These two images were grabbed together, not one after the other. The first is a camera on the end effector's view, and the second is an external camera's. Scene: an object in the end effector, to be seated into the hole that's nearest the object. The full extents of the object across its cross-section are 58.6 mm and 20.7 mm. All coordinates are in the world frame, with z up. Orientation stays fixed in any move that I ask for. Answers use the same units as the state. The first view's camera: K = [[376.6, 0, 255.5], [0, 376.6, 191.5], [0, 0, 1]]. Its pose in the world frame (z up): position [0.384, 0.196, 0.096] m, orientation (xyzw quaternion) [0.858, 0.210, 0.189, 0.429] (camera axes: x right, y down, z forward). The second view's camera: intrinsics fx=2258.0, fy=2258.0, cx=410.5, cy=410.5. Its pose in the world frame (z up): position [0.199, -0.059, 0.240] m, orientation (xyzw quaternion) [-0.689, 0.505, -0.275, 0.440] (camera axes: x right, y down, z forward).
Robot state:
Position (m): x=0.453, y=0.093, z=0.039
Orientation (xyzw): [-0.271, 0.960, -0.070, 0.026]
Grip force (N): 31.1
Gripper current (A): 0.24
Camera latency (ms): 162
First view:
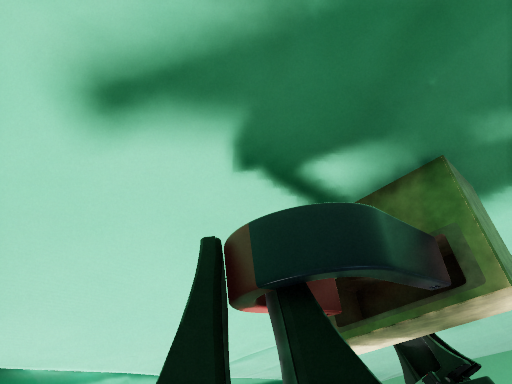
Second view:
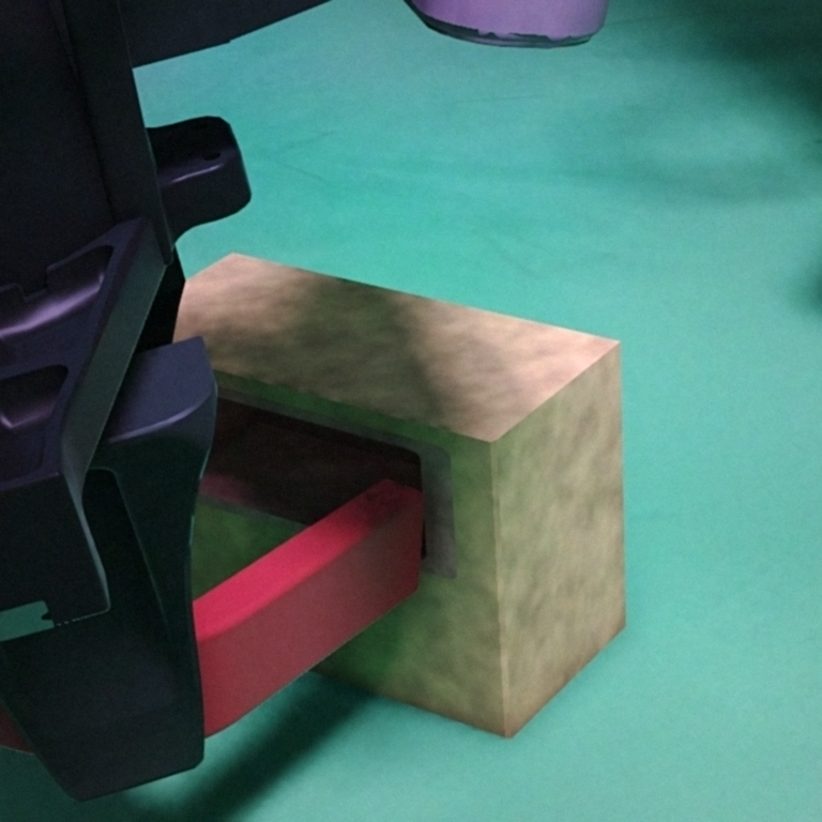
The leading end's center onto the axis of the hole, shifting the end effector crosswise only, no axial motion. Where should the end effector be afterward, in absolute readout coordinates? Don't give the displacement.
x=0.454, y=0.096, z=0.041
